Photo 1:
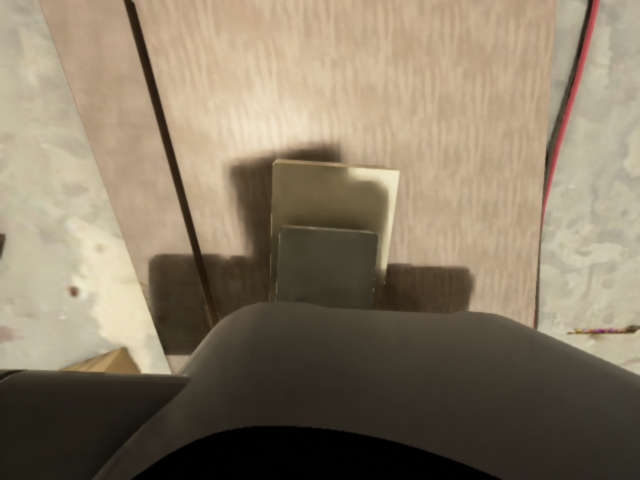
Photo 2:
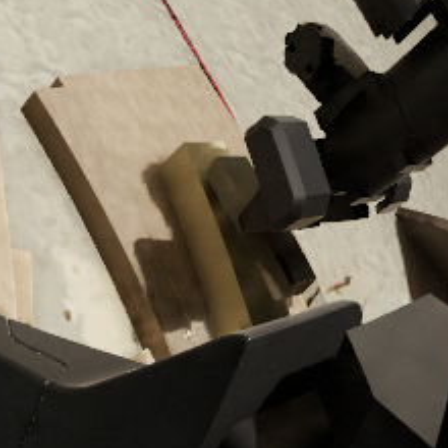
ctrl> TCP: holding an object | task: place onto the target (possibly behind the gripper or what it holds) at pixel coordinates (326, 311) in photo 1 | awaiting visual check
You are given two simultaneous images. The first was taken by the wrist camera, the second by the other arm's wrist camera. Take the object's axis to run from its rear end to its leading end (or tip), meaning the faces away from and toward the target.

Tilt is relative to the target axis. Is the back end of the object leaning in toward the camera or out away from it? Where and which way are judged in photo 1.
toward
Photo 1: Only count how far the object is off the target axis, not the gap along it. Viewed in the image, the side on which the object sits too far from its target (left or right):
Left
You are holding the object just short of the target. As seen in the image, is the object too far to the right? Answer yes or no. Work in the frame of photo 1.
No
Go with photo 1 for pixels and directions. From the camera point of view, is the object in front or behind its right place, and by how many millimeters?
Behind, 6.3 mm
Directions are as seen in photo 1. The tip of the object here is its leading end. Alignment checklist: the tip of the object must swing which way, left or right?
right
